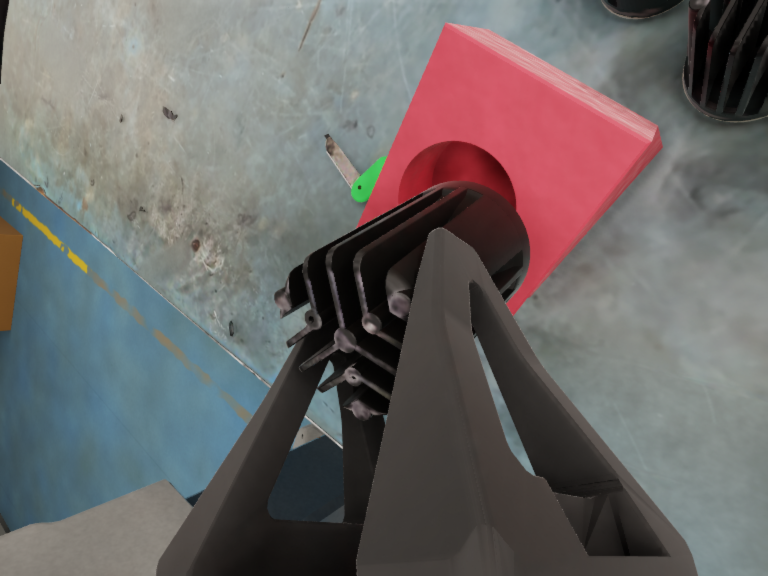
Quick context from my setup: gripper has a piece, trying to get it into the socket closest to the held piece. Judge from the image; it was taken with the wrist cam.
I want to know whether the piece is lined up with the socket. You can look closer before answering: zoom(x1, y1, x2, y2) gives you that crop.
zoom(230, 0, 660, 430)
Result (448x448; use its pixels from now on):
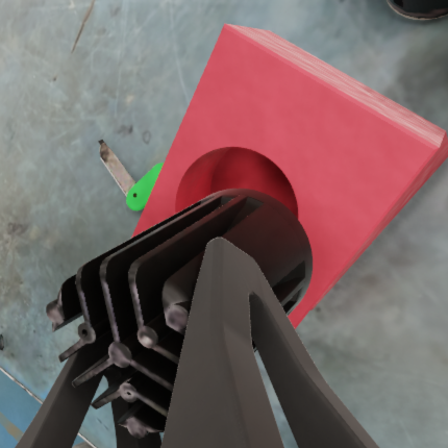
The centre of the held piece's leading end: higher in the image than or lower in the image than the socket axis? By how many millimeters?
lower, 6.2 mm
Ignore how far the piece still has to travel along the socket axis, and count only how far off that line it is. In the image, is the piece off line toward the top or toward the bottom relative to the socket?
Toward the bottom
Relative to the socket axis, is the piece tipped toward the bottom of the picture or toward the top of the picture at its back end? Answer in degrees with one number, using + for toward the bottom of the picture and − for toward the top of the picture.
-1.6
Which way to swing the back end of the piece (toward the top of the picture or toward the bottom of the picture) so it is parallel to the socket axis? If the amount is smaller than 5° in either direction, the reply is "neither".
neither
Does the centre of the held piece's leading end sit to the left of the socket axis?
no
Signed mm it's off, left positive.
-16.0 mm
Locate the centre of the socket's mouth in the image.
[232, 214]
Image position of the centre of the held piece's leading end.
[240, 259]
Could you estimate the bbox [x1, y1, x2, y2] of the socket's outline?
[175, 146, 298, 276]
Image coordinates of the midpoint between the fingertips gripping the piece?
[164, 291]
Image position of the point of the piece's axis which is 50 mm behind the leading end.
[172, 313]
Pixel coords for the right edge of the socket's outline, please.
[297, 224]
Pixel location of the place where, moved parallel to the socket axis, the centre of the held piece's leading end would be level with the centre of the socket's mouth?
[269, 235]
